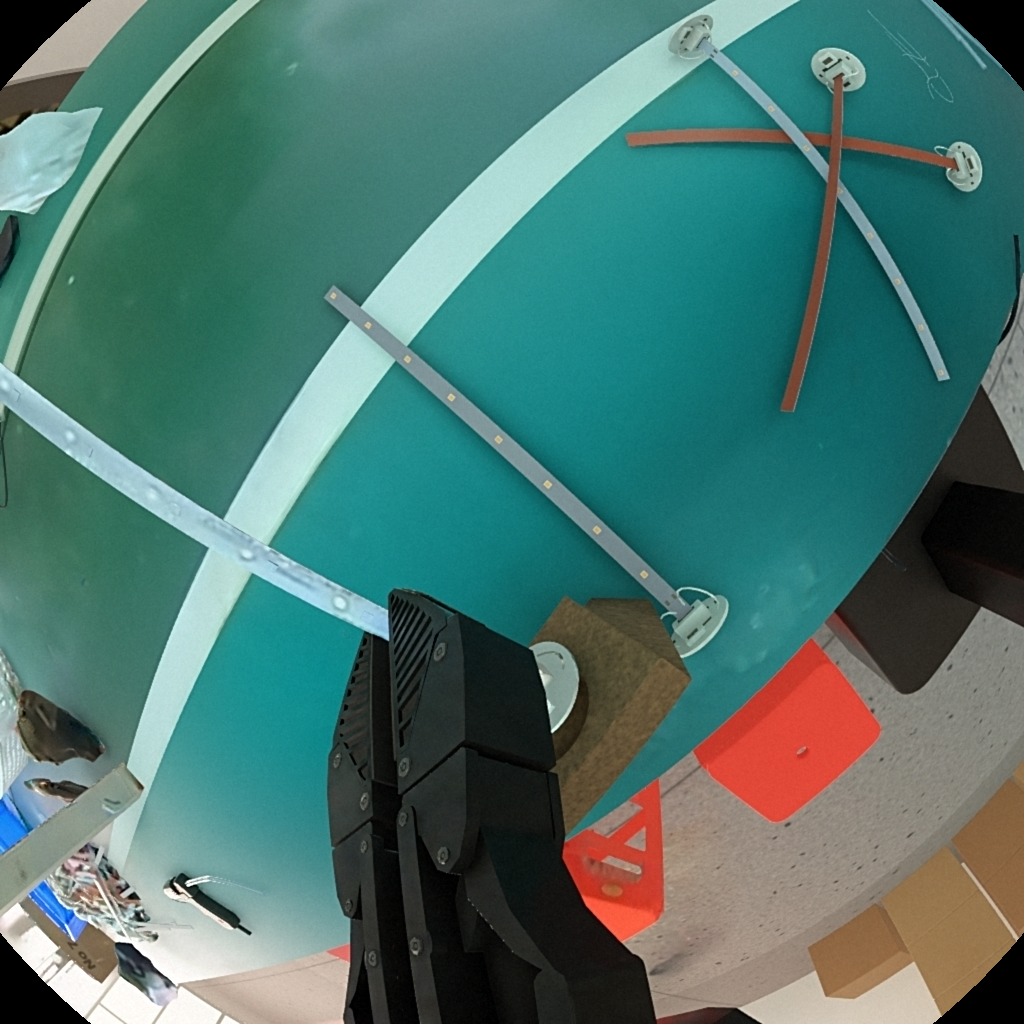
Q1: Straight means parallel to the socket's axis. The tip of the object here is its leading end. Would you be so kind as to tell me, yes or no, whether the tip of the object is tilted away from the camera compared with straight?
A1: Yes

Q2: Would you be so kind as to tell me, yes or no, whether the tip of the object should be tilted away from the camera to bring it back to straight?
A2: No

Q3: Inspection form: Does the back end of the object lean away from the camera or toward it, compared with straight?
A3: The back end leans 4° toward the camera.

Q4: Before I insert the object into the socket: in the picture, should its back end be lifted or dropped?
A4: Lifted

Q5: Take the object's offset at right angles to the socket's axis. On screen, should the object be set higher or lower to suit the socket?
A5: lower

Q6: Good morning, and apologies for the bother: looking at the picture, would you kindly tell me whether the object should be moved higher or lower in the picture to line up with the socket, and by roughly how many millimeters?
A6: Lower, by 7.9 mm

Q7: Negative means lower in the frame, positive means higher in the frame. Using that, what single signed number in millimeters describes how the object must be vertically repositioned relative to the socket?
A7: -7.9 mm
